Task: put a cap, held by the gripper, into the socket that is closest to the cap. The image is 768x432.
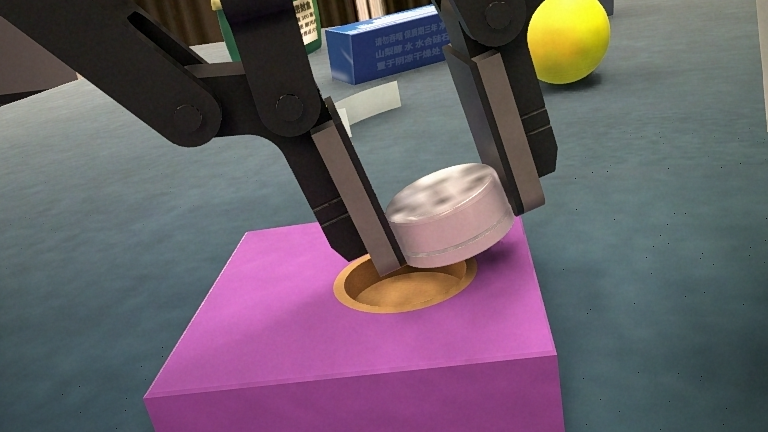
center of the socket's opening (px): (404, 274)
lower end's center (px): (457, 235)
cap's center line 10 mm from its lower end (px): (441, 197)
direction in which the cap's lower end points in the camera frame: [0.38, 0.86, 0.34]
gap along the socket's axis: 0.008 m
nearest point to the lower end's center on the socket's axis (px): (399, 245)
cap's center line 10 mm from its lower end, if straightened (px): (451, 195)
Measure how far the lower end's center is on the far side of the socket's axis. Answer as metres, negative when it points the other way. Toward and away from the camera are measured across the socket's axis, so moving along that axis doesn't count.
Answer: 0.000
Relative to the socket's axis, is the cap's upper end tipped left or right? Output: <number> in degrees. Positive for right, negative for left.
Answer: -12
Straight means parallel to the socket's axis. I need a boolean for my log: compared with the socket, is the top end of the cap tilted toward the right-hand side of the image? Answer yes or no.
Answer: no
